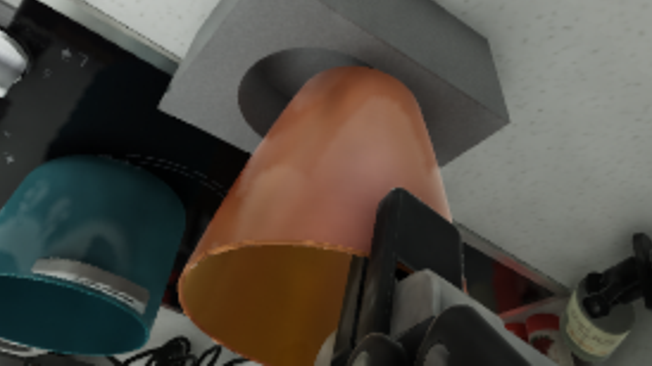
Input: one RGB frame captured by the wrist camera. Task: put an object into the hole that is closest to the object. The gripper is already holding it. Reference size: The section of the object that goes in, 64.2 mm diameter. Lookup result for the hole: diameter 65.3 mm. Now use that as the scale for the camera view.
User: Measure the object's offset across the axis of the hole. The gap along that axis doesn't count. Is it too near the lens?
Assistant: Yes
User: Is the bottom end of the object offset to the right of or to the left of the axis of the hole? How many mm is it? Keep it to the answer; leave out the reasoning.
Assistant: 17 mm right
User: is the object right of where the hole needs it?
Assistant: yes
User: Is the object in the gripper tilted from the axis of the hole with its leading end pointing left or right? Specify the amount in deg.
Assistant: 4.5° right
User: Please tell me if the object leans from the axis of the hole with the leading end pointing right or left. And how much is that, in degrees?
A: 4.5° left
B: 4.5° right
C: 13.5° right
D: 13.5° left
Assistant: B
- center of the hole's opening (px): (316, 107)
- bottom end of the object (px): (358, 112)
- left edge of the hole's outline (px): (237, 99)
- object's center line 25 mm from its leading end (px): (349, 162)
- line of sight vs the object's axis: 46.1°
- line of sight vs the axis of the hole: 48.0°
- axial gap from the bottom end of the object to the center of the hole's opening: 2 mm
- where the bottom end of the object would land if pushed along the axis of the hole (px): (358, 107)
